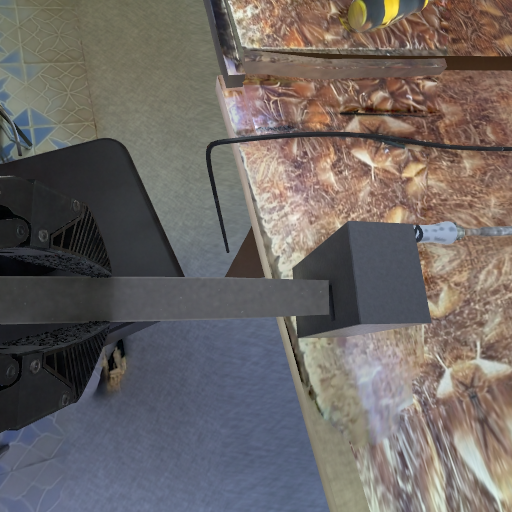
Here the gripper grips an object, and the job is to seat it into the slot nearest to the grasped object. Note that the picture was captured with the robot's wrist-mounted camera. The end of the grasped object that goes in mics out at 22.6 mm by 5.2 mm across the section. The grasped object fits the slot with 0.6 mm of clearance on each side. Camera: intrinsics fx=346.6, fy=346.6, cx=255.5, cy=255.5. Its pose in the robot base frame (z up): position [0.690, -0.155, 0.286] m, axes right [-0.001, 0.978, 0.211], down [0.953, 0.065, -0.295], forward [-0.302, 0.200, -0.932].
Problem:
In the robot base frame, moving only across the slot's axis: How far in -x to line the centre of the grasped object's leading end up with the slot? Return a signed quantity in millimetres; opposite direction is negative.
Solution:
-3
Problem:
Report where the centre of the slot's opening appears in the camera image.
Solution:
[331, 302]
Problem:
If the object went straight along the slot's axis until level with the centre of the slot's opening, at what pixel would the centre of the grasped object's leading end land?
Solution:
[331, 297]
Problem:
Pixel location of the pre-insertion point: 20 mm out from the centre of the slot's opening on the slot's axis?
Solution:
[301, 302]
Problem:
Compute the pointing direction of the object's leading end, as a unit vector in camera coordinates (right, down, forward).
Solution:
[0.98, 0.01, 0.21]
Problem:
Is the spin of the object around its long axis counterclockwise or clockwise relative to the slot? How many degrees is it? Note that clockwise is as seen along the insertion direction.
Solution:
12° clockwise
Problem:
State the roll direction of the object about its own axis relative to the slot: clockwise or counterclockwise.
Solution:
Clockwise
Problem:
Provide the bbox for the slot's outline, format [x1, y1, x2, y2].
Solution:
[327, 283, 335, 321]
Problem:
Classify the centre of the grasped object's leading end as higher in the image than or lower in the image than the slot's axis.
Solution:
Higher
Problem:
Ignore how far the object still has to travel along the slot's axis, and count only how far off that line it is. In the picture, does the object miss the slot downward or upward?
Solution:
It misses upward in the picture.
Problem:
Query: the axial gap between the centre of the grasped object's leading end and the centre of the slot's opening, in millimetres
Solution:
3
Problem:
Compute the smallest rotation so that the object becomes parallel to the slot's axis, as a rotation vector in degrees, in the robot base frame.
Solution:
[0, 0, 0]
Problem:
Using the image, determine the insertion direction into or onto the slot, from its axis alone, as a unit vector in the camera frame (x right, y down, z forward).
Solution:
[0.98, 0.02, 0.21]
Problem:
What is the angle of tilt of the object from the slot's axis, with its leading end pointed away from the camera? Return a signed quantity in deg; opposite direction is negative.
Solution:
0
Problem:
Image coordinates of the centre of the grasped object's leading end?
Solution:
[327, 297]
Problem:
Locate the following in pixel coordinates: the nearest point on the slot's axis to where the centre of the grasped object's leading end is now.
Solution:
[327, 302]
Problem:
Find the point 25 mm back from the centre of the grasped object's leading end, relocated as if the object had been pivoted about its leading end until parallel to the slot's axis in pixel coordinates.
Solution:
[289, 297]
